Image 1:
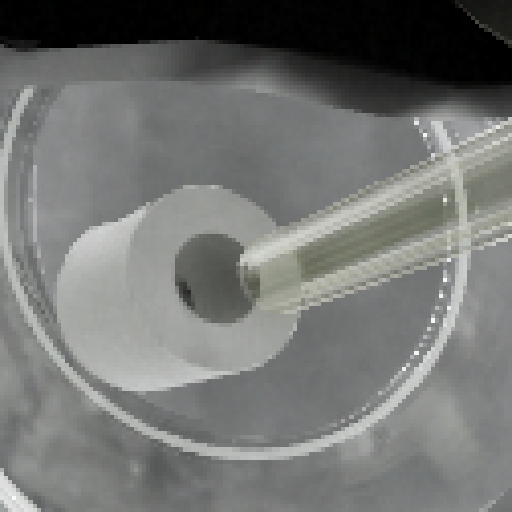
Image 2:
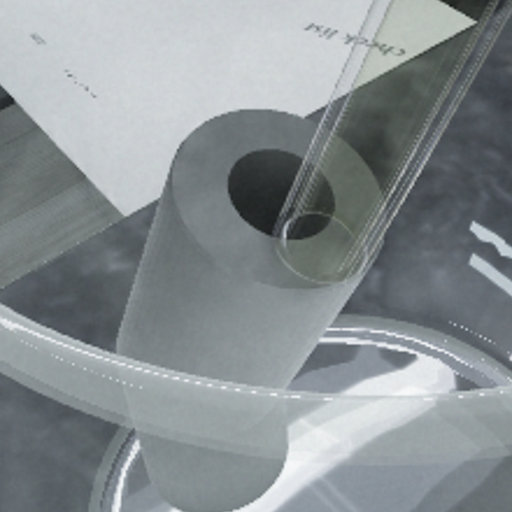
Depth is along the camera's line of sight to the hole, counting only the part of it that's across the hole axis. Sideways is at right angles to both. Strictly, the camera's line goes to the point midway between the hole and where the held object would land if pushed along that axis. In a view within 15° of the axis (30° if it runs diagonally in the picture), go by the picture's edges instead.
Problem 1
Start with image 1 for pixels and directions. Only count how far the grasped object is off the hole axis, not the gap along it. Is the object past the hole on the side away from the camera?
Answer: Yes
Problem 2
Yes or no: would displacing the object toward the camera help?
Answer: Yes
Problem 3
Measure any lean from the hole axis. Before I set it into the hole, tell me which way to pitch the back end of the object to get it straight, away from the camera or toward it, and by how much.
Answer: Away from the camera by 2°
